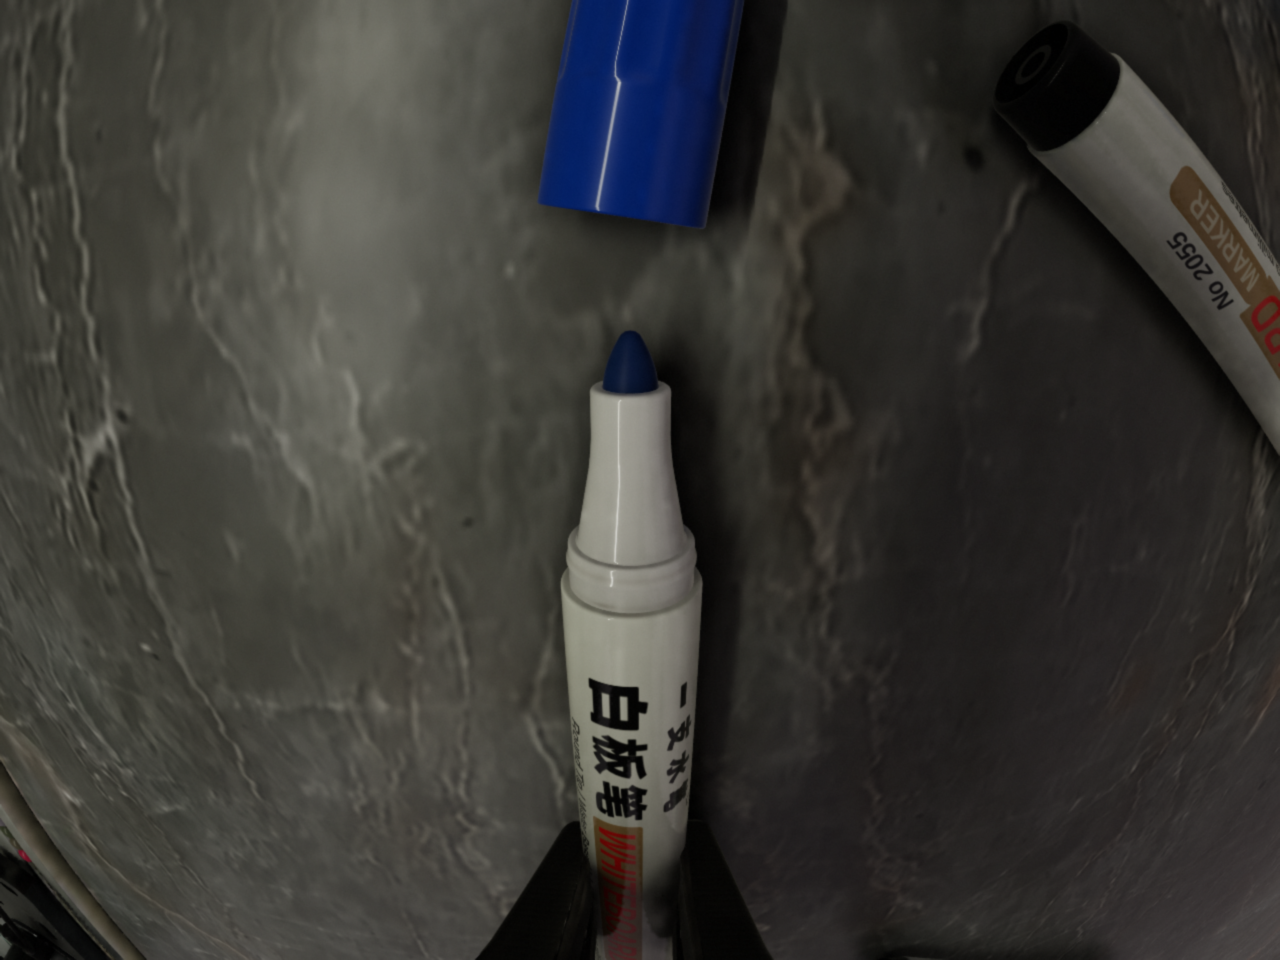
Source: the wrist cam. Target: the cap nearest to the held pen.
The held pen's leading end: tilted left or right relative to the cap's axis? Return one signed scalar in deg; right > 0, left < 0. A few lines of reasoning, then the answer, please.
Leading end at [630, 330]
50 mm back along its center line: [633, 763]
If it were straight, that would be at [566, 754]
The difference has a component of 66.5 px right
At about 8.39 px/mm, that's 66.5 / 8.39 = 7.9 mm
Its rear end leans asin(7.9 / 50) = 9° that way, so its leading end points left
Final answer: -9

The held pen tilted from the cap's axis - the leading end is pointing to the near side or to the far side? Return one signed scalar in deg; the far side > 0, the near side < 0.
1
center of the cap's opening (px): [621, 215]
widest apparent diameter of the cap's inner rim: 147 px
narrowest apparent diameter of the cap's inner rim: 3 px
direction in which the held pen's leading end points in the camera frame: [0.00, -0.92, -0.39]
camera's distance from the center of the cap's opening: 5.6 cm
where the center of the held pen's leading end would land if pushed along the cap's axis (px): [648, 219]
